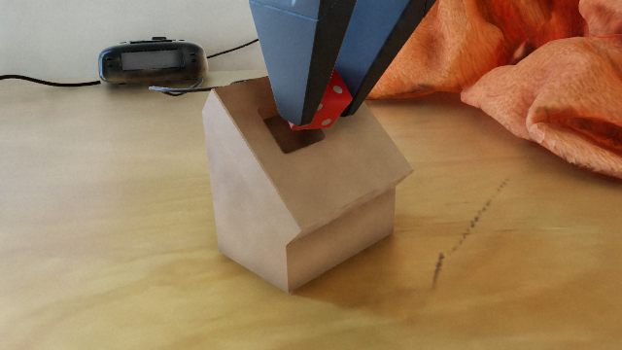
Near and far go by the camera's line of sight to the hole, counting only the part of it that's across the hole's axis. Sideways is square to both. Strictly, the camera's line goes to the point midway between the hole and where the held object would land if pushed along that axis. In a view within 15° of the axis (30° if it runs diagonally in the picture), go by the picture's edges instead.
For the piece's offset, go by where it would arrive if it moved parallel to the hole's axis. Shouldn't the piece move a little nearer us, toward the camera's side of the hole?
Yes
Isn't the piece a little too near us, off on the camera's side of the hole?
No
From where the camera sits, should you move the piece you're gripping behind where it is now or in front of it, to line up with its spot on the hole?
In front
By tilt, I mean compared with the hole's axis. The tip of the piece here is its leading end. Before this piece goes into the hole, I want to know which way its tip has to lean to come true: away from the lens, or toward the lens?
Away from the lens
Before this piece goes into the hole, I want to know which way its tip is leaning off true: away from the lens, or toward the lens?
Toward the lens
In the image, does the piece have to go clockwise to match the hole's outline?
No.
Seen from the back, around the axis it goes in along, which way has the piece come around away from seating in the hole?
Clockwise
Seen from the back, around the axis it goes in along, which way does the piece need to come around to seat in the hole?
Counterclockwise
